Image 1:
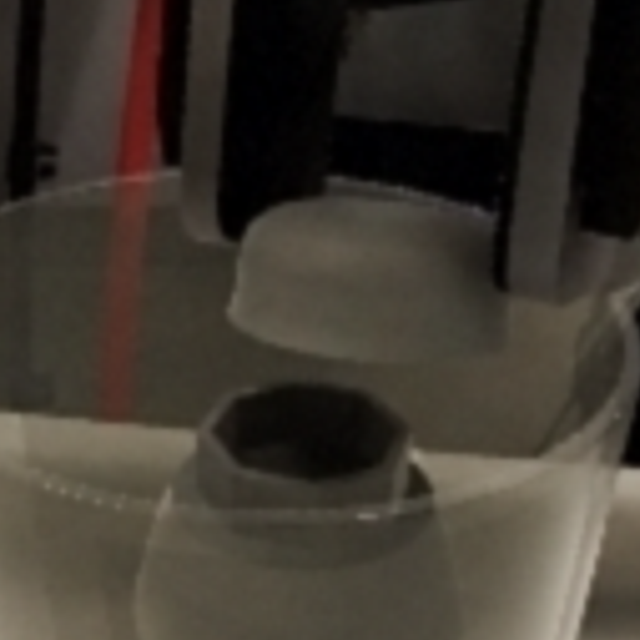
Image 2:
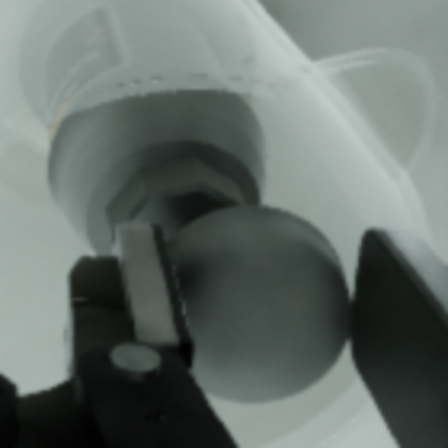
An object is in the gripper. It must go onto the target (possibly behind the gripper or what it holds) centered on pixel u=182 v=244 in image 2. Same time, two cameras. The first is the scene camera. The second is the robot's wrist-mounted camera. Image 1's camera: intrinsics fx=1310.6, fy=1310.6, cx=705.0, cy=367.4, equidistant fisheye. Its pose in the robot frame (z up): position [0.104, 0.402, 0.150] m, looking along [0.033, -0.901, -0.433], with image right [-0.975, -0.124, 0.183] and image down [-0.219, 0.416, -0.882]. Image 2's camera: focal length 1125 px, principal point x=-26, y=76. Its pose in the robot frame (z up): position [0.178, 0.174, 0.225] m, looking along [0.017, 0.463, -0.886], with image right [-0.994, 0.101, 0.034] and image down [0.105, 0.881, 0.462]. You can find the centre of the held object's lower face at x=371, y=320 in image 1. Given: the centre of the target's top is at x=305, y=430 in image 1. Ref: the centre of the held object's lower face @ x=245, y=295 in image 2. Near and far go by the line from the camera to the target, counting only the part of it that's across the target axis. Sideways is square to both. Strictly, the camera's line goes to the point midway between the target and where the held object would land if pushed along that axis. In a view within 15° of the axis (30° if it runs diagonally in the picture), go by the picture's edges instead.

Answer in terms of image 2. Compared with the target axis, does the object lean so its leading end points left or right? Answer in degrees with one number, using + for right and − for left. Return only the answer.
+0.1
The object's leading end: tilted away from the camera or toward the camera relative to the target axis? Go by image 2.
Away
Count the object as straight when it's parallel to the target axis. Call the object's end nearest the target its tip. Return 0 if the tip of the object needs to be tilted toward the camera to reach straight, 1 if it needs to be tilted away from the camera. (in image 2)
0
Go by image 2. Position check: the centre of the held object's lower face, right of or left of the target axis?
Right
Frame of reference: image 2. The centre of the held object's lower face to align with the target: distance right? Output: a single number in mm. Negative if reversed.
-6.5
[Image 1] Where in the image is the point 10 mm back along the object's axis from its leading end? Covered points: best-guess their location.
x=380, y=224
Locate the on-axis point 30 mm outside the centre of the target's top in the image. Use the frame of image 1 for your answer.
x=321, y=167
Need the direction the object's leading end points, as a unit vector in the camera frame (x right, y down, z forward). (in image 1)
[-0.15, 0.95, 0.26]
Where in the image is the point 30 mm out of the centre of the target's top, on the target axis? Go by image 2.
x=225, y=371
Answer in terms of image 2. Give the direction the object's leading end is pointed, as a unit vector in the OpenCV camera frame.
[0.04, -0.30, 0.95]
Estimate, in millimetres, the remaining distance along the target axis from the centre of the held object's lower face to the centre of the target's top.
14.7 mm
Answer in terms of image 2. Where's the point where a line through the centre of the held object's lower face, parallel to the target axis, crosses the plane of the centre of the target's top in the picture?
x=223, y=238
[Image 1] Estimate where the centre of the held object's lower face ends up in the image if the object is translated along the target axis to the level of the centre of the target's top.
x=362, y=443
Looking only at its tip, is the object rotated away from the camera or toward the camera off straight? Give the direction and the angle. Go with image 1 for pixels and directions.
Toward the camera, 11.0°
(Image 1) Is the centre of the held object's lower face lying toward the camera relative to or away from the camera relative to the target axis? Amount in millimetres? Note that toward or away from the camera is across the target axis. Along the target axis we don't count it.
Toward, 2.0 mm
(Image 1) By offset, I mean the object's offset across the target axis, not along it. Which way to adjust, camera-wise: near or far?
Far.
